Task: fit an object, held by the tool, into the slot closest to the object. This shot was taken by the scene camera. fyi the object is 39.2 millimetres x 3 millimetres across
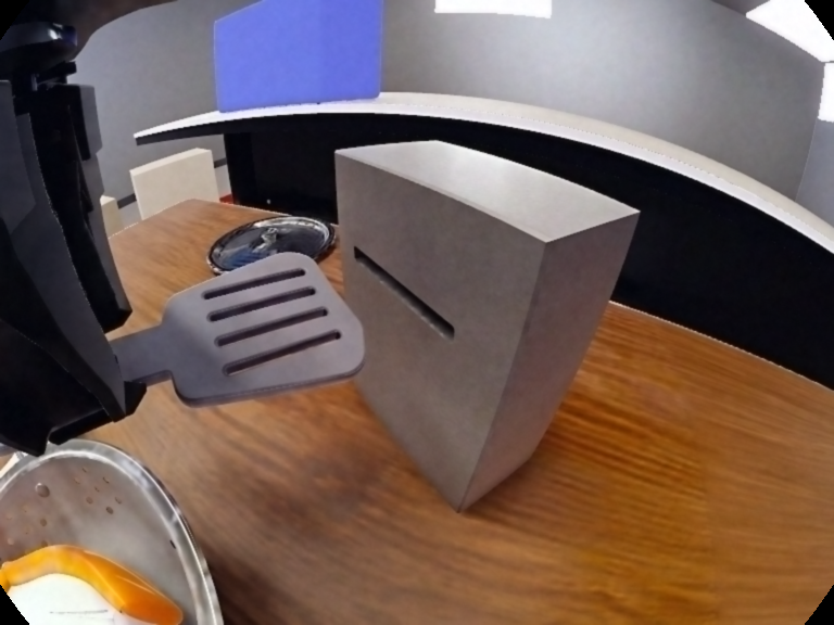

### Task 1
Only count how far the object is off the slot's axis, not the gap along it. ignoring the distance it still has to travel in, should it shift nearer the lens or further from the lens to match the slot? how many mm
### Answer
nearer the lens, 6 mm

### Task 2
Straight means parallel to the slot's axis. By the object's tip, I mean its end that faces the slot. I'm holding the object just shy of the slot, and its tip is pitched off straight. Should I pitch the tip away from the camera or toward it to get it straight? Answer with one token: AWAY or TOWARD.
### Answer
TOWARD

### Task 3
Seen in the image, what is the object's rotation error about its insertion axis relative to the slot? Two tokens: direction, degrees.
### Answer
clockwise 13

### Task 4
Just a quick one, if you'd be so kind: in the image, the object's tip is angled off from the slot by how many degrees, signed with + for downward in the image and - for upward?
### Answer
+4°

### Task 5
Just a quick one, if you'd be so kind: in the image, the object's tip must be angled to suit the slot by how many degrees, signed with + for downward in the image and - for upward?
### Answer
-4°

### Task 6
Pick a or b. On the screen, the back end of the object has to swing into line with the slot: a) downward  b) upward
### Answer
a

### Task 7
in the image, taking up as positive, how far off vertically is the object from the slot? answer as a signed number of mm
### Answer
+1 mm

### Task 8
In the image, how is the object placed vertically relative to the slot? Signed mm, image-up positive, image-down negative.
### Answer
+1 mm

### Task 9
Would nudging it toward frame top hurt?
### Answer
Yes

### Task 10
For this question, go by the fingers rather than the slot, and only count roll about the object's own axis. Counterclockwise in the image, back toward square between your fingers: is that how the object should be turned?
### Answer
Yes

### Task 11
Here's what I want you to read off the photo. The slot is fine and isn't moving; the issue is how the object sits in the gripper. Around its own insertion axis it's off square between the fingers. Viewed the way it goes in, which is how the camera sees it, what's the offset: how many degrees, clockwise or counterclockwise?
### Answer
9 degrees clockwise
